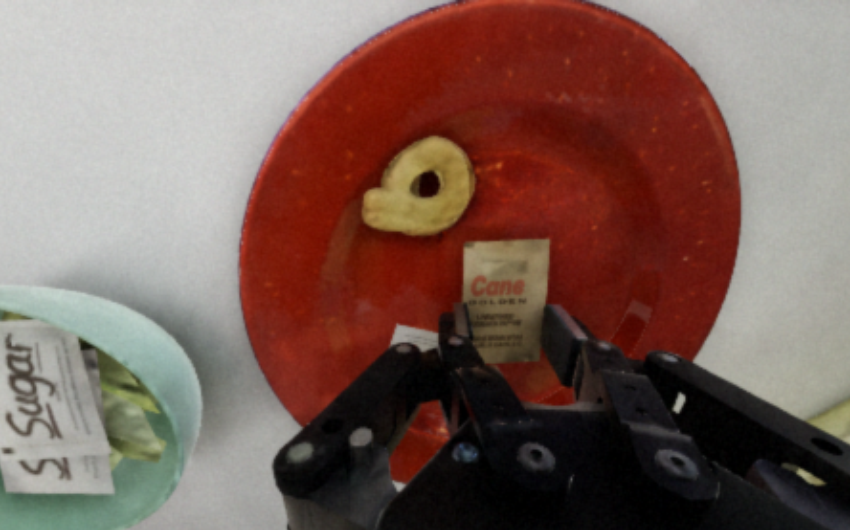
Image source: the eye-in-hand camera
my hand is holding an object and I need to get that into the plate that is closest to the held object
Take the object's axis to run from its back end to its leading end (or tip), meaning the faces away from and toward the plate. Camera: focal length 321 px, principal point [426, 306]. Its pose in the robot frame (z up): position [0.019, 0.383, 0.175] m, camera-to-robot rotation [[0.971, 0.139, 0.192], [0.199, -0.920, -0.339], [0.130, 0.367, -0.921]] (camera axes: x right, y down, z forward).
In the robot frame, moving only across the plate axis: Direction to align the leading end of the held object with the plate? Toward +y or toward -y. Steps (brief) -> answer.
Move to the right ≈ 5.4 mm, along [0.98, 0.20, 0.00]
Move toward the bottom of the picture ≈ 8.7 mm, along [0.20, -0.98, 0.00]
y: 5.4 × 0.2 + 8.7 × -0.98 = -7.4 mm
Answer: -y
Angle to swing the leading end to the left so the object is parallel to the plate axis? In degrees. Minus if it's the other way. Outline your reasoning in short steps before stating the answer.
Leading end at [502, 303]
10 mm back along its center line: [506, 308]
If it were straight, that would be at [510, 311]
The difference has a component of 3.9 px to the left
At about 2.09 px/mm, that's 3.9 / 2.09 = 1.9 mm
Its back end leans asin(1.9 / 10) = 11° that way, so its leading end points to the right
Answer: 11
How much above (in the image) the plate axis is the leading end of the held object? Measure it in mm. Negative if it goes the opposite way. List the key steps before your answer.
Leading end at [502, 303], plate at [505, 312]
Gap along the axis ≈ 9.5 mm
Pushed straight in, it lands at [496, 297]
Its miss has a component of 15.6 px toward the top of the picture
Scale that way ≈ 1.79 px/mm
Offset = 15.6 / 1.79 = 8.7 mm
Answer: 8.7
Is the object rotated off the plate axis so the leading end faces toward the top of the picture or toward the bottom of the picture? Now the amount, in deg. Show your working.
Leading end at [502, 303]
10 mm back along its center line: [506, 308]
If it were straight, that would be at [510, 311]
The difference has a component of 3.0 px toward the top of the picture
At about 2.02 px/mm, that's 3.0 / 2.02 = 1.5 mm
Its back end leans asin(1.5 / 10) = 9° that way, so its leading end points toward the bottom of the picture
Answer: Down, 9 degrees
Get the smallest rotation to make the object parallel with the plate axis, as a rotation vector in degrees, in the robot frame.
[6, 12, 0]
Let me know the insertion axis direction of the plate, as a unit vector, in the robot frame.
[0.00, 0.00, -1.00]
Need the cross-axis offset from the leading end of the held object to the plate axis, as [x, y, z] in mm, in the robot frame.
[7.0, -7.5, 0.0]
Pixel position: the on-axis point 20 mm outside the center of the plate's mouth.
[520, 328]
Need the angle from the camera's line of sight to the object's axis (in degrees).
16 degrees
